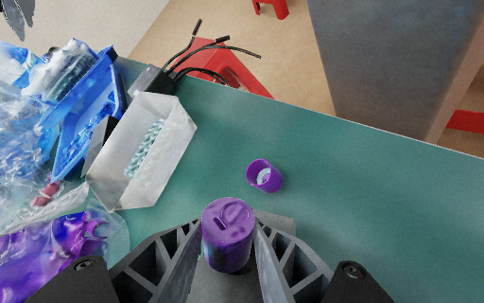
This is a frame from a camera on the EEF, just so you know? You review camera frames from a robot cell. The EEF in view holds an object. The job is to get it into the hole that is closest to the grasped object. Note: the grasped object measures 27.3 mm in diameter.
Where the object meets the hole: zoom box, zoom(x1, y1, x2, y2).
zoom(170, 173, 300, 303)
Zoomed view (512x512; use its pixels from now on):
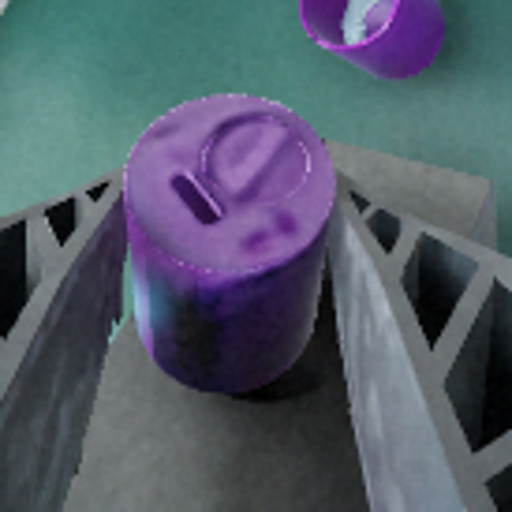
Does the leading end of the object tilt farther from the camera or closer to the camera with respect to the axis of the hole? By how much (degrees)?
12 degrees farther
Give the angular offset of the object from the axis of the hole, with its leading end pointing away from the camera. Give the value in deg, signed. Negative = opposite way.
+12
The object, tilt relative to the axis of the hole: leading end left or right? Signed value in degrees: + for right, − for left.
-9
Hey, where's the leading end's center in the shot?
[227, 298]
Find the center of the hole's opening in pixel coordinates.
[273, 308]
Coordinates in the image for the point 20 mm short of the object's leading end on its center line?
[229, 219]
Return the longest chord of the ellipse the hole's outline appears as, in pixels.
193
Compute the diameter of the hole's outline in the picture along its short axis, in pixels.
164
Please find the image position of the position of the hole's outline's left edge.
[180, 337]
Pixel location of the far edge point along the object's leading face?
[213, 219]
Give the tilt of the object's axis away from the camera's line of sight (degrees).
29
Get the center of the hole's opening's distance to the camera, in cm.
13.3 cm
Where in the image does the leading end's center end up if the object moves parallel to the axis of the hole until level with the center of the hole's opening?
[231, 315]
